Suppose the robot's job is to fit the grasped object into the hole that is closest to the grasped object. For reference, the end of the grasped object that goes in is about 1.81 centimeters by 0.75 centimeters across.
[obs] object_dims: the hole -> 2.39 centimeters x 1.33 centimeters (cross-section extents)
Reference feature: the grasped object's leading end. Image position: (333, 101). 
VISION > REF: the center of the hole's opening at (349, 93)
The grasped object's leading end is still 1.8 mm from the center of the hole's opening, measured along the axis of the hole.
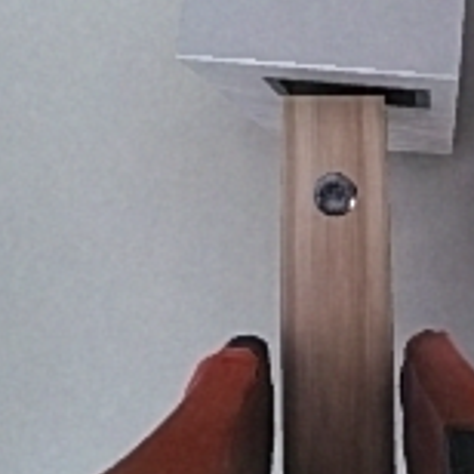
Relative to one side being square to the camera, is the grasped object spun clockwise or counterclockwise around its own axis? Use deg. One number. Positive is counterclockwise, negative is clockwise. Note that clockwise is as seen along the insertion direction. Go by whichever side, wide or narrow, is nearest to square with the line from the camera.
-3

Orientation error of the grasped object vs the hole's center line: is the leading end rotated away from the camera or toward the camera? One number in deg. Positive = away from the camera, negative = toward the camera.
9

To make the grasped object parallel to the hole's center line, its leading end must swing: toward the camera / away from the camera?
toward

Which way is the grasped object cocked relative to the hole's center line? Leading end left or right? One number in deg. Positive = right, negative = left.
-7

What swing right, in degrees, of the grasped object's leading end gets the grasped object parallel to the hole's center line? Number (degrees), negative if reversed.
7

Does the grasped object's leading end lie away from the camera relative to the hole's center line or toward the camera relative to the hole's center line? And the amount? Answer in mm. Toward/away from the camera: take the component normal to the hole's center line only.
Can't tell exactly from this view: probably between 2.0 mm toward and 9.0 mm away. I'd look again from closer, or from another side.

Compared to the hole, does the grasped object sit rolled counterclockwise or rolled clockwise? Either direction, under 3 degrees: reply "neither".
clockwise

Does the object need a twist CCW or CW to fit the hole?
It needs a 10° twist CCW.

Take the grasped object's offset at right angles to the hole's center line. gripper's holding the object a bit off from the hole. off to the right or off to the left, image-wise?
to the left

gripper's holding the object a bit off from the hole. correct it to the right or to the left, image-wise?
to the right
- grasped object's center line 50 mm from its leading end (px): (337, 387)
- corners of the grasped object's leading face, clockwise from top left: (282, 94), (385, 94), (381, 108), (282, 108)
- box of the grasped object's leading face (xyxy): [282, 94, 385, 108]
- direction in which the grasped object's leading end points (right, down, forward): [-0.01, -0.93, 0.36]
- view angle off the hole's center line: 78 degrees
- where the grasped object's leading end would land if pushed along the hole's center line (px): (334, 92)
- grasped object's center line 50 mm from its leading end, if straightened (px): (300, 381)
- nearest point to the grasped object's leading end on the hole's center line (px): (348, 103)
